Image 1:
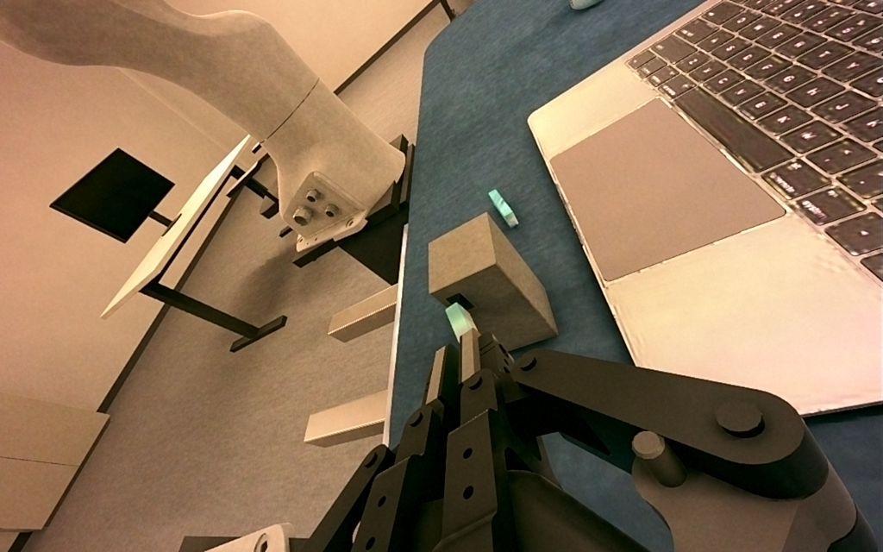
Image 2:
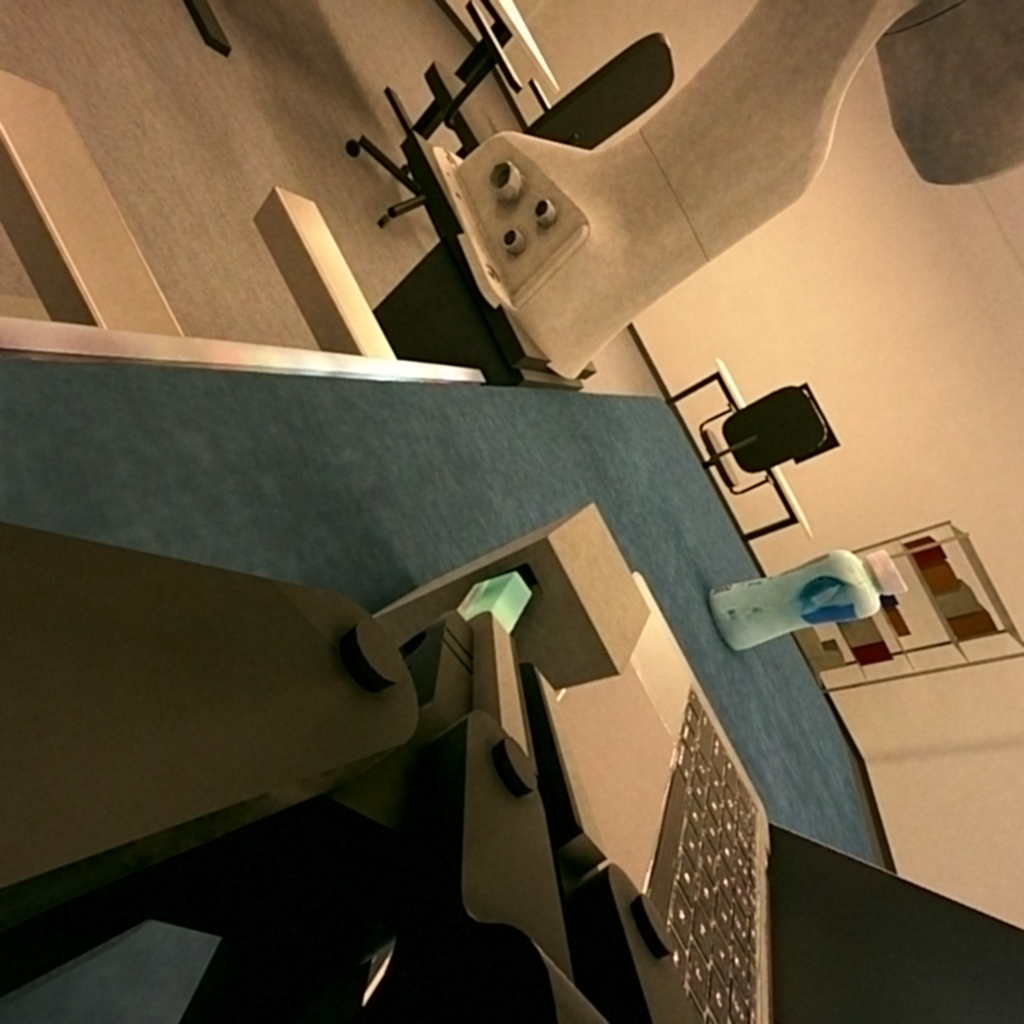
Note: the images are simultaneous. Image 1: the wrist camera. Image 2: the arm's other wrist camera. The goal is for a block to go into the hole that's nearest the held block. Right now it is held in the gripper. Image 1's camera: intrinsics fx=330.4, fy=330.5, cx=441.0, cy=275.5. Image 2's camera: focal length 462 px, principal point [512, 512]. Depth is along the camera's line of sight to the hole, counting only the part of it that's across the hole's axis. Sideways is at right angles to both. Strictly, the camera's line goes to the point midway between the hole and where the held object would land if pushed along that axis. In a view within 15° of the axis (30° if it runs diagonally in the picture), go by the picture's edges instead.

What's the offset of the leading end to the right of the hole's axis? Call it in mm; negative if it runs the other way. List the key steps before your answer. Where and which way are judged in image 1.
Leading end at [457, 311], hole at [460, 303]
Gap along the axis ≈ 5.3 mm
Pushed straight in, it lands at [456, 303]
Its miss has a component of 3.7 px to the left
Scale that way ≈ 1.86 px/mm
Offset = 3.7 / 1.86 = 2.0 mm
Answer: -2.0

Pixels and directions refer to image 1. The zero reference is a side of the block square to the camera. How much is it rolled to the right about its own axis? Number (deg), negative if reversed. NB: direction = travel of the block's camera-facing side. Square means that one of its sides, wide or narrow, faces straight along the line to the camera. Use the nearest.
-16

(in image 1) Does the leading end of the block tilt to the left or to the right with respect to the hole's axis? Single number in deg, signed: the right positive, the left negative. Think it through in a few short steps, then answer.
Leading end at [457, 311]
10 mm back along its center line: [464, 326]
If it were straight, that would be at [458, 327]
The difference has a component of 5.5 px to the right
At about 1.97 px/mm, that's 5.5 / 1.97 = 2.8 mm
Its back end leans asin(2.8 / 10) = 16° that way, so its leading end points to the left
Answer: -16

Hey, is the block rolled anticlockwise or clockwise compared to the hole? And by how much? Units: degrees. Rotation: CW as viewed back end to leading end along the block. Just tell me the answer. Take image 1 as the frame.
3 deg clockwise

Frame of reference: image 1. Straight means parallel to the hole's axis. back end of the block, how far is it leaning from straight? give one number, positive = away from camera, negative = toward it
-2°

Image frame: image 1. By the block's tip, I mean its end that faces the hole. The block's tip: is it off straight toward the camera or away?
Away, by 2°.
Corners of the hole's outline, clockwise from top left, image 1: [444, 299], [459, 292], [475, 306], [461, 312]
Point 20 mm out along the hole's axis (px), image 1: [463, 335]
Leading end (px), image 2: [503, 588]
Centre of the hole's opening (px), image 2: [511, 587]
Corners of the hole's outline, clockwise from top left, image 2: [481, 582], [527, 561], [544, 593], [496, 611]
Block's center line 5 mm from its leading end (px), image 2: [494, 601]
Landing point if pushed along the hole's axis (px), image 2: [512, 580]

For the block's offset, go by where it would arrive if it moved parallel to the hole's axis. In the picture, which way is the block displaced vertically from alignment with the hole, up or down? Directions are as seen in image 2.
Up

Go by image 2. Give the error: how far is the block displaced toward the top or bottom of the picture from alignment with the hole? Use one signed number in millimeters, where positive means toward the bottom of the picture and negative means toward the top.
-1.3 mm
